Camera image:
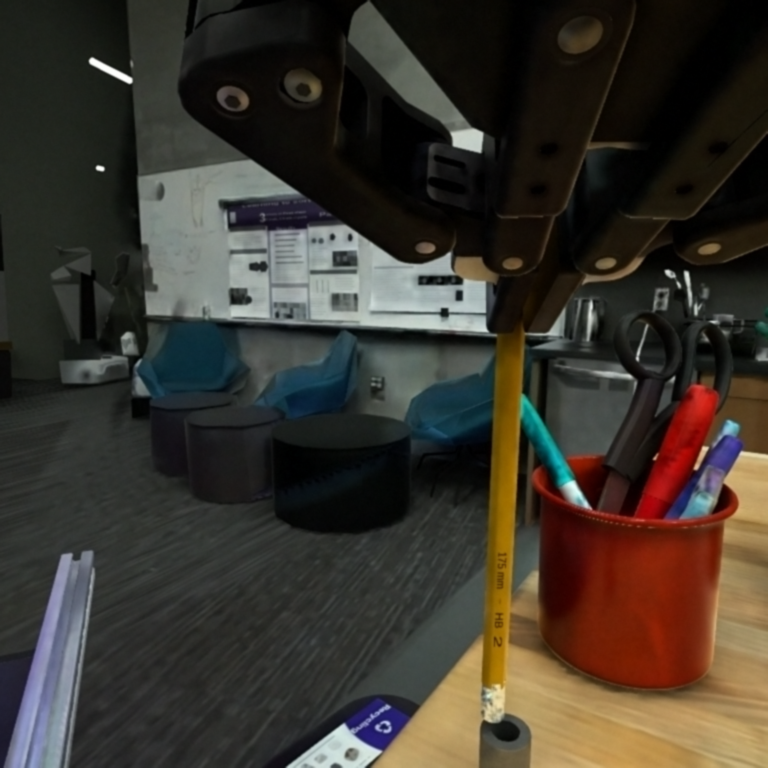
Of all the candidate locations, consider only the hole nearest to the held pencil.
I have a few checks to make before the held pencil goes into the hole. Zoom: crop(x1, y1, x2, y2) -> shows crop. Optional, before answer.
crop(410, 610, 560, 760)
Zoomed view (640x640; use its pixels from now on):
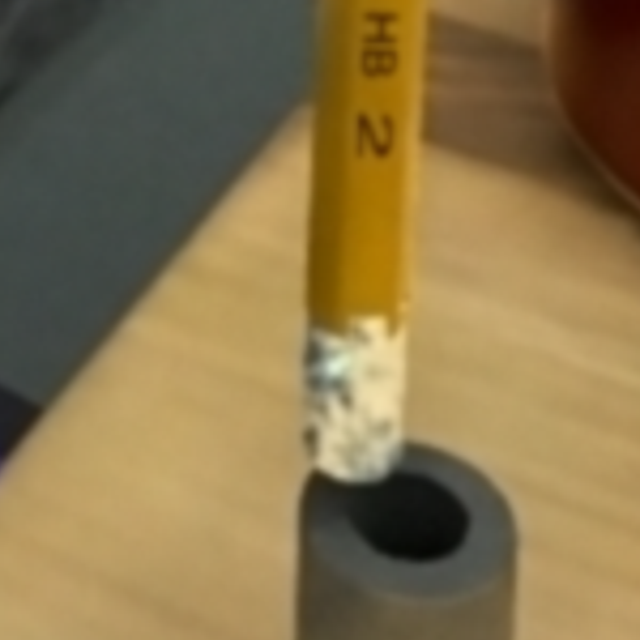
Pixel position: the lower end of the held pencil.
(352, 445)
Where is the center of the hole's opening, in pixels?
(407, 515)
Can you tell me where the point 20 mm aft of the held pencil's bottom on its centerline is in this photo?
(363, 215)
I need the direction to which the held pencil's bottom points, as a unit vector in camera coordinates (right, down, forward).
[0.00, 0.98, 0.20]
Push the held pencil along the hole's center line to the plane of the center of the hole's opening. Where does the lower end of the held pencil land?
(350, 491)
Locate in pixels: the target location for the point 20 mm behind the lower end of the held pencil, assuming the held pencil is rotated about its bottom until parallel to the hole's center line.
(358, 211)
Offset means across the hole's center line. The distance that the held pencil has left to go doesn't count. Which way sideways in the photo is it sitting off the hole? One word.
left
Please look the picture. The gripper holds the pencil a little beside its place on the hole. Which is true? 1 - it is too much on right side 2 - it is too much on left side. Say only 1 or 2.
2
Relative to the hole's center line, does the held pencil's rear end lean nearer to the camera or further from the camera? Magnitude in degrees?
1 degree nearer
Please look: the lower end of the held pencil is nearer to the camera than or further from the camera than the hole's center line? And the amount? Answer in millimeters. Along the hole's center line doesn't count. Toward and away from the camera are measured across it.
2 mm further
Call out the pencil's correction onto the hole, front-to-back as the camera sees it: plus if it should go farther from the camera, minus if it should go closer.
-2 mm
